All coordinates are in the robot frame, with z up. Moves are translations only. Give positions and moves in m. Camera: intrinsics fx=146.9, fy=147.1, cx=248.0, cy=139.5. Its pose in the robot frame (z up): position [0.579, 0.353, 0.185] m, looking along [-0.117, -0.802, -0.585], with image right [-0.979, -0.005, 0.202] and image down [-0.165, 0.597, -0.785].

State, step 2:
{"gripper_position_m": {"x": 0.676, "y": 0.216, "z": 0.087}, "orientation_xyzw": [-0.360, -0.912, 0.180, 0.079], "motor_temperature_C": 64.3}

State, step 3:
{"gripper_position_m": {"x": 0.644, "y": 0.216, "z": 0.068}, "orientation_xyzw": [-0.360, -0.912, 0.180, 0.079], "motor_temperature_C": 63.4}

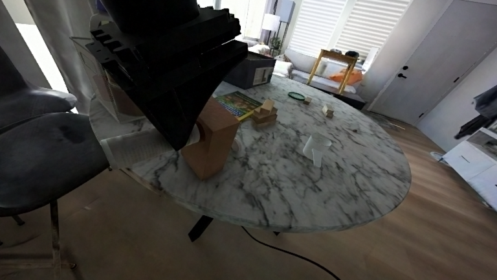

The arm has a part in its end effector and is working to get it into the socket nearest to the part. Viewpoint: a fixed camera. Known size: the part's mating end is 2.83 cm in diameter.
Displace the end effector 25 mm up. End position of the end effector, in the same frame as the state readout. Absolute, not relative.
{"x": 0.644, "y": 0.216, "z": 0.093}

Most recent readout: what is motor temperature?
63.4 C

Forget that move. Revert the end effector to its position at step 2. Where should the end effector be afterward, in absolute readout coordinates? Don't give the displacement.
{"x": 0.676, "y": 0.216, "z": 0.087}
